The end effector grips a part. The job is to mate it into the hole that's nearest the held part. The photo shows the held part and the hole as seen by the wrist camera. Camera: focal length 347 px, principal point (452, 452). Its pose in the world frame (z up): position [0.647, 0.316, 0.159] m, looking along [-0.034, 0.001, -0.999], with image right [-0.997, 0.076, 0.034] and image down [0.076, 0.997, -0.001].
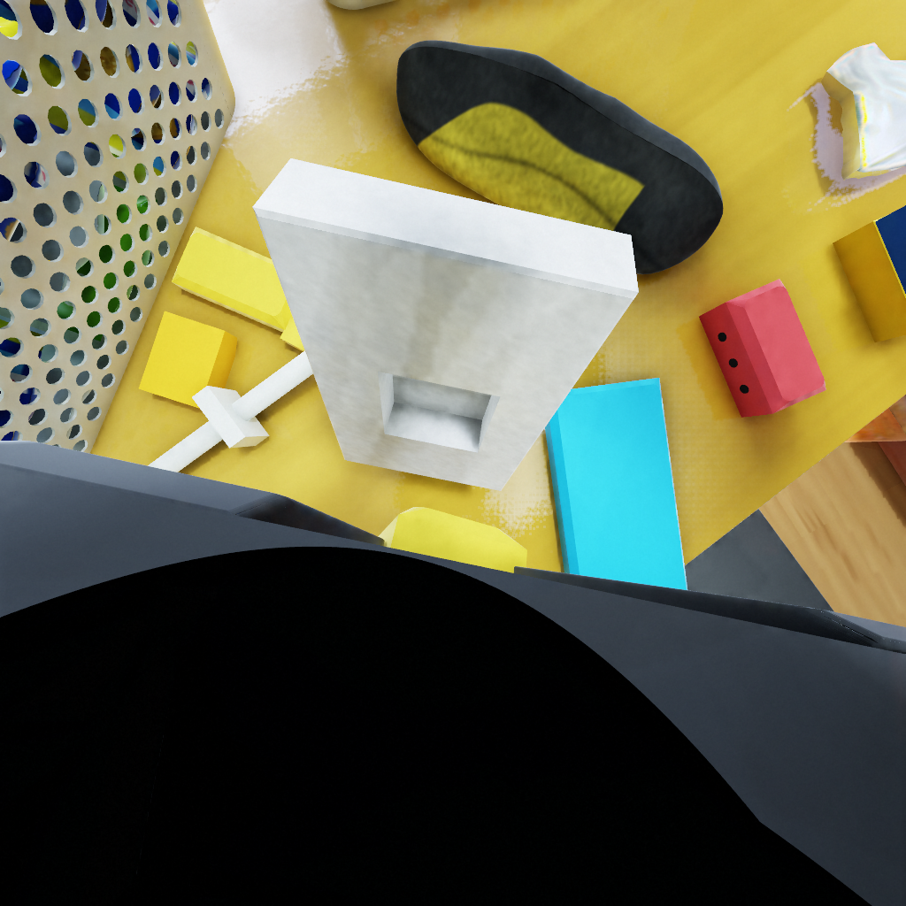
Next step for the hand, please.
Roll the part 14 degrees counterclockwise, as seen from its rear end. Shift the part 0.010 m left. Then push it straight in.

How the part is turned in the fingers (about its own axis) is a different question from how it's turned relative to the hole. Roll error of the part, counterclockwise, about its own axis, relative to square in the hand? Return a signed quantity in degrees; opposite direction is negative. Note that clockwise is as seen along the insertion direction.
-11

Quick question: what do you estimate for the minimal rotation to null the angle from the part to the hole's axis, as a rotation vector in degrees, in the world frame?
[-1, 0, 0]

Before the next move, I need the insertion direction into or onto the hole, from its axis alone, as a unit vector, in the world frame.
[-0.24, -0.86, -0.46]

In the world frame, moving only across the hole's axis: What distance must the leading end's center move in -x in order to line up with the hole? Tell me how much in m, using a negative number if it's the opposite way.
-0.009
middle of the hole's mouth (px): (434, 417)
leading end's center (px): (445, 528)
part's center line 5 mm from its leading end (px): (442, 546)
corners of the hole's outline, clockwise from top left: (377, 371), (500, 396), (477, 452), (384, 433)
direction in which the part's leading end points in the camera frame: [0.16, -0.87, 0.47]
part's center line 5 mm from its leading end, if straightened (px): (442, 546)
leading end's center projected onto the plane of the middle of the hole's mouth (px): (463, 423)
